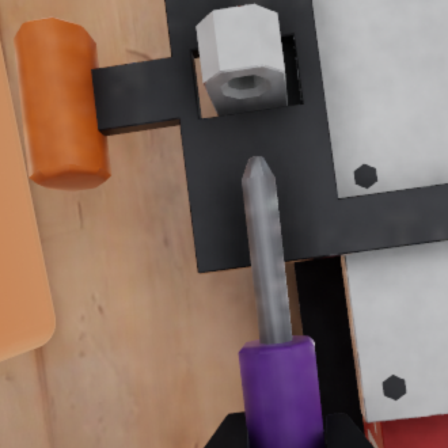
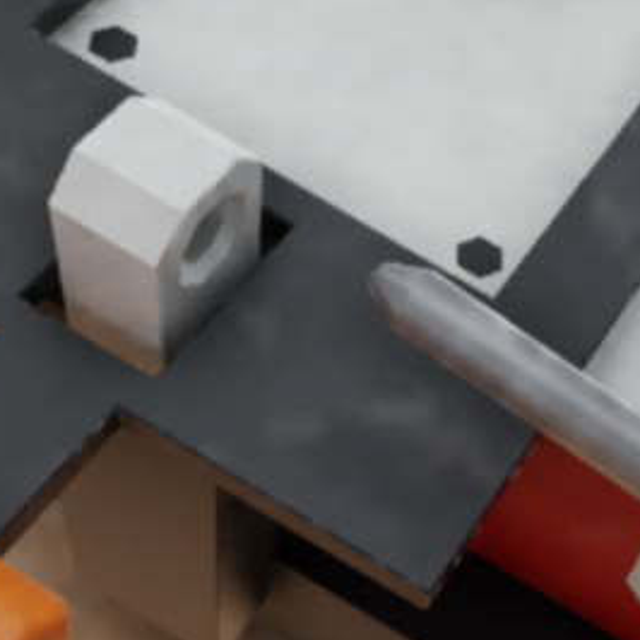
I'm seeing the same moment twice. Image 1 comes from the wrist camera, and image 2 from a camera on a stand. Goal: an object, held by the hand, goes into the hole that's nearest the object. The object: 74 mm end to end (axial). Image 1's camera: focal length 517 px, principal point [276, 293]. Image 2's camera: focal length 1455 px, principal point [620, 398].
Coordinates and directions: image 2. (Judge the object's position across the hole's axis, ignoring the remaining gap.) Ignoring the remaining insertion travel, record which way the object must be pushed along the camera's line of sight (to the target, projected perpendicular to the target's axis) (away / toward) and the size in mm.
Away, 6.6 mm
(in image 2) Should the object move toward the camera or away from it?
away
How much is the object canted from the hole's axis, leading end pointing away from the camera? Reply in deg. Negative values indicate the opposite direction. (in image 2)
-4
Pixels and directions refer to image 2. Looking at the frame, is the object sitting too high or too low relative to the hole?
Too high
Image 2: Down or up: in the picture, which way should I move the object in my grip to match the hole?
down
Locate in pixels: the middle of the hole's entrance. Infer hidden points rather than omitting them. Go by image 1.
[246, 87]
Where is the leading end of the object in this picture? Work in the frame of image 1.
[256, 157]
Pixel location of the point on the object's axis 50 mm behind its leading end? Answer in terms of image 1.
[285, 423]
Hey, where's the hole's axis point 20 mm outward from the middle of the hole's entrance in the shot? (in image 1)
[259, 185]
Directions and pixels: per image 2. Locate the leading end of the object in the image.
[375, 273]
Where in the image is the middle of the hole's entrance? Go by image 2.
[212, 238]
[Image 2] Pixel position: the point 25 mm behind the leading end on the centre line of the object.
[606, 432]
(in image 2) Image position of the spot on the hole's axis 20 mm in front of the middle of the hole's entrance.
[392, 345]
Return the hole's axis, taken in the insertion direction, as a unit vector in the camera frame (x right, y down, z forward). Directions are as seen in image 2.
[-0.86, -0.51, 0.06]
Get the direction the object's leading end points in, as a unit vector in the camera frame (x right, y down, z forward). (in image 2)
[-0.83, -0.56, 0.00]
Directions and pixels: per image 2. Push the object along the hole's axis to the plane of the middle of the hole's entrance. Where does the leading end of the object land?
[217, 180]
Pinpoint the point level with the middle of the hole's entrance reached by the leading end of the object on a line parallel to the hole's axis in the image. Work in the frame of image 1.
[244, 68]
